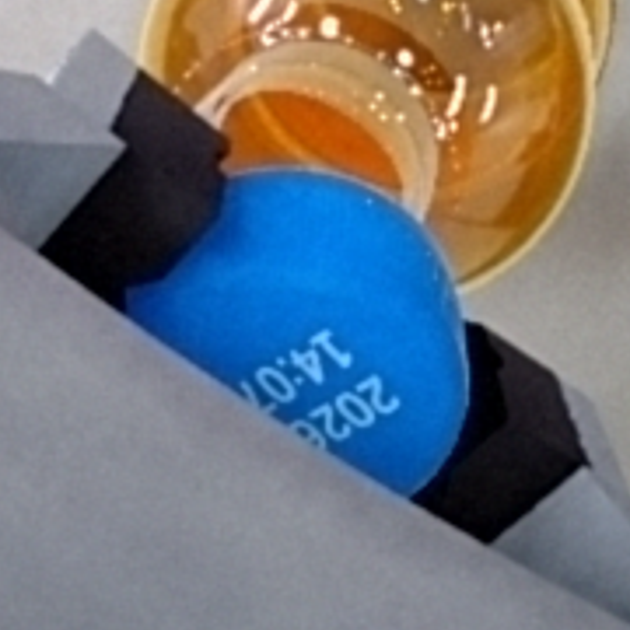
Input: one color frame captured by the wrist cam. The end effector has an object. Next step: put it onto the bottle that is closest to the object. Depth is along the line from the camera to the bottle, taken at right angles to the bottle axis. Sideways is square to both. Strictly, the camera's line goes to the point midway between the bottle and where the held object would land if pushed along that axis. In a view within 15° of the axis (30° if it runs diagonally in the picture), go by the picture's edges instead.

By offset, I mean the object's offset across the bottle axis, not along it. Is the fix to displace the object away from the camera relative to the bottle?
No
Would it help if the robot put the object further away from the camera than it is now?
No
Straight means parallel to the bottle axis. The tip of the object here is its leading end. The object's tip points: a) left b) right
a
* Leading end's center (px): (287, 312)
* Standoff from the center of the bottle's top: 16.8 mm
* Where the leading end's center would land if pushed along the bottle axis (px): (334, 229)
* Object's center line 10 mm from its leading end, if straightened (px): (252, 374)
